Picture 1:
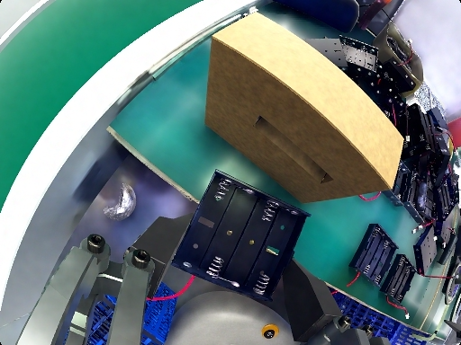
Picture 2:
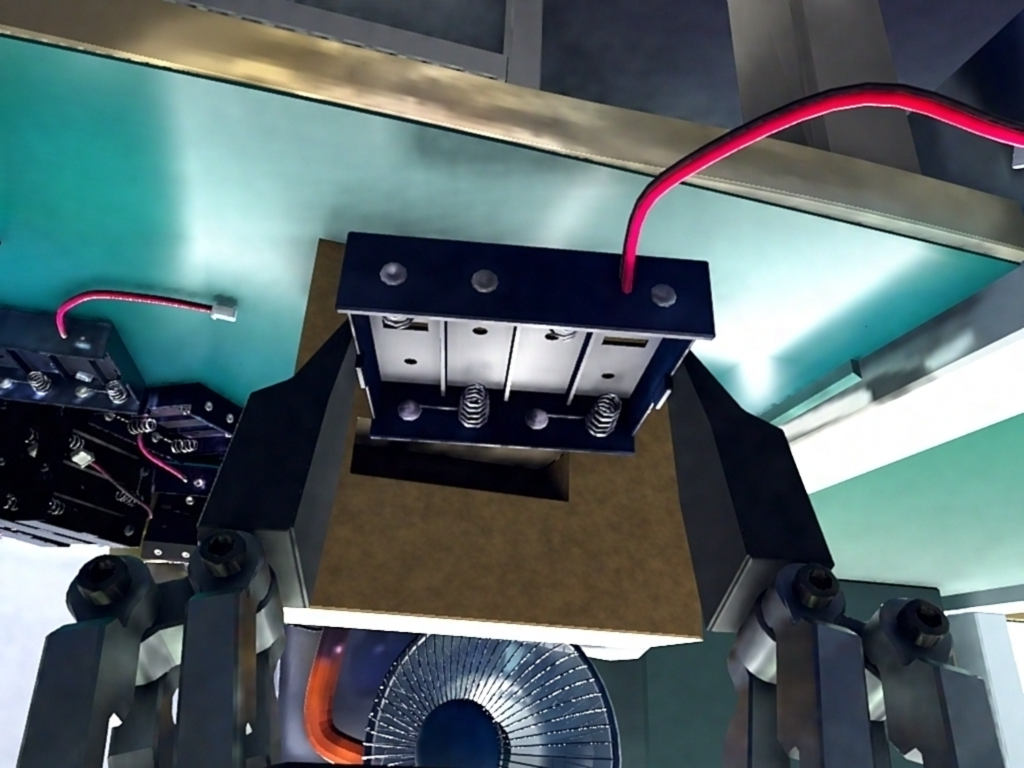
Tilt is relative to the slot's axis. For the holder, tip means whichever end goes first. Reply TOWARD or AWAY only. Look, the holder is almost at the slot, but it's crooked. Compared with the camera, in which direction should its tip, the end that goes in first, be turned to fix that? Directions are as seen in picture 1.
AWAY

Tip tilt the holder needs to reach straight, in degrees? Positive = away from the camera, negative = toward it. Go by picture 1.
+4°

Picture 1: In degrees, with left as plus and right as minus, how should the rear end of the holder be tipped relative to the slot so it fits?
+13°

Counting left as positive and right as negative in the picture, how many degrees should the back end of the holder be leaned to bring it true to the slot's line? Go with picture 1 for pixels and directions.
13°
